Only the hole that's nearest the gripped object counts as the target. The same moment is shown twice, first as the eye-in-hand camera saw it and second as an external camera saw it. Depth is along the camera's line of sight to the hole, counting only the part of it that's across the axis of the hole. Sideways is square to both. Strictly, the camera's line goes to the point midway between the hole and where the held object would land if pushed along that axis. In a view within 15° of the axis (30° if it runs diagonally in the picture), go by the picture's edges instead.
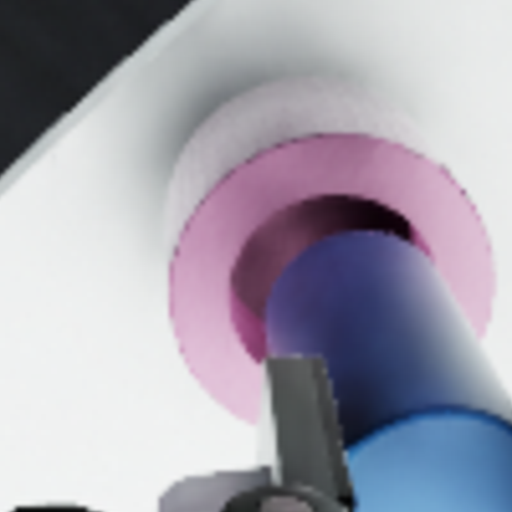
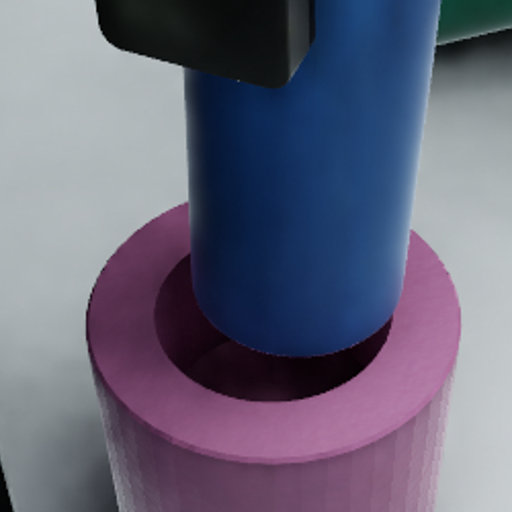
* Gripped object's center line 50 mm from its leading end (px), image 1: (415, 473)

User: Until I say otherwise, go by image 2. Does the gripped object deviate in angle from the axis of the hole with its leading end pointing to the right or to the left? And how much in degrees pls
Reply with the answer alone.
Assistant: Left, 1°

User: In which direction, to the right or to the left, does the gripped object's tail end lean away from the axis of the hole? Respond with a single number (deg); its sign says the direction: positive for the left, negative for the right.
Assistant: -1
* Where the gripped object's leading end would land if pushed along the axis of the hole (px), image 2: (297, 296)
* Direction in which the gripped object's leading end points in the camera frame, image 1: [0.01, -0.33, 0.94]

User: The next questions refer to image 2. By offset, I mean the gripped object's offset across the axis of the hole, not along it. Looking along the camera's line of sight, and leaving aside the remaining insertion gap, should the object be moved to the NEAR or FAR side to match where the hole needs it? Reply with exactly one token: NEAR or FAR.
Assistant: NEAR

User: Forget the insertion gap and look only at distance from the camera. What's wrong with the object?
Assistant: Too far from the camera.
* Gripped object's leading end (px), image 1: (356, 316)
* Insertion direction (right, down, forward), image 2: [-0.01, 0.64, 0.77]
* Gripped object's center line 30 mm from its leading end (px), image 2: (303, 107)
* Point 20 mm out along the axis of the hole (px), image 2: (271, 202)
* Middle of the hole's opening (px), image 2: (273, 308)
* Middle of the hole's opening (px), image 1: (334, 295)
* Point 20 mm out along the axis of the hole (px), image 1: (350, 344)
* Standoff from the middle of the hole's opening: 3.1 mm
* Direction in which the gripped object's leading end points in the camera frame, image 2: [-0.03, 0.65, 0.76]
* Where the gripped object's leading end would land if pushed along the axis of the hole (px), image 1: (354, 308)
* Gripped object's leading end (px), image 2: (297, 281)
